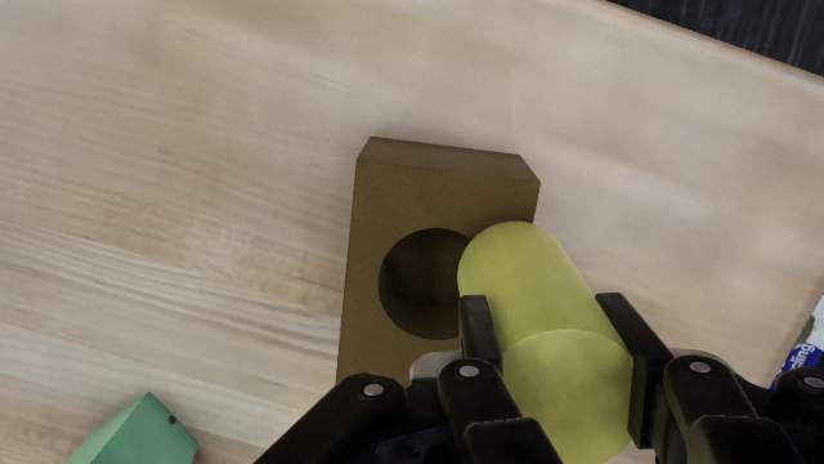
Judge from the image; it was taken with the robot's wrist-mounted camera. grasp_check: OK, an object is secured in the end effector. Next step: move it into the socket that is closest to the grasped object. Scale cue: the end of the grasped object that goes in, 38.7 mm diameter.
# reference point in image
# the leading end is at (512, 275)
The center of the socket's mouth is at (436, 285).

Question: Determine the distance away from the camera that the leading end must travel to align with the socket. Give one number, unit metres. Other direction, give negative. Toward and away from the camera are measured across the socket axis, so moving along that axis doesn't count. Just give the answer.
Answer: 0.000
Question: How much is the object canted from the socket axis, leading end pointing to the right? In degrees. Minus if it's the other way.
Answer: 0
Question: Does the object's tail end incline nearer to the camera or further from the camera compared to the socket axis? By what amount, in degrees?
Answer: 1 degree further
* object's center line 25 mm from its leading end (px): (524, 306)
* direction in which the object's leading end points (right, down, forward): [0.02, -0.31, 0.95]
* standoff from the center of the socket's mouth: 0.003 m
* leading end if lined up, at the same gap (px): (436, 289)
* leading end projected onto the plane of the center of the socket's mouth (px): (511, 271)
